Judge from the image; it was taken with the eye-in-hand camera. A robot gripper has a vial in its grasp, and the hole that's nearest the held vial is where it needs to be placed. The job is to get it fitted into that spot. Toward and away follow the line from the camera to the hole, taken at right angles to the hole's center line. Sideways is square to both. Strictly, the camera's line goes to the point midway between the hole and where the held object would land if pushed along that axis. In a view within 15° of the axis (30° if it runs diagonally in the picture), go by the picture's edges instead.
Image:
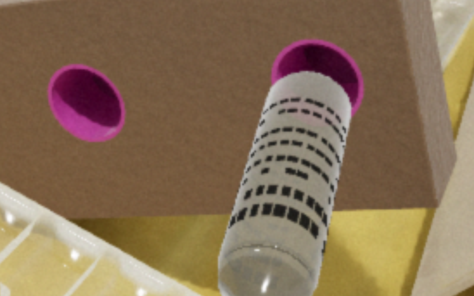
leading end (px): (309, 103)
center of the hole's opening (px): (316, 84)
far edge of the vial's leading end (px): (290, 131)
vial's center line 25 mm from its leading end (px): (290, 180)
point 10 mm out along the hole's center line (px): (303, 104)
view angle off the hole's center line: 31°
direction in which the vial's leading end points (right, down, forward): [0.21, -0.66, 0.72]
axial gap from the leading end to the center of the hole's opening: 0.0126 m
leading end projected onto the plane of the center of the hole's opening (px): (326, 77)
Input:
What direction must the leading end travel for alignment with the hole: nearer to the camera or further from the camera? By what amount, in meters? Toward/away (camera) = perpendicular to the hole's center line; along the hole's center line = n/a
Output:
0.0027 m further
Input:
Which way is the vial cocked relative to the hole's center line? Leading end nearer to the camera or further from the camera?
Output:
nearer
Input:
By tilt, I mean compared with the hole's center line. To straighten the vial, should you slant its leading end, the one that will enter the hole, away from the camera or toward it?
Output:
away
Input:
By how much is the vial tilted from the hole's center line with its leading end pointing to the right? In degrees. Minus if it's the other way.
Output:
-12
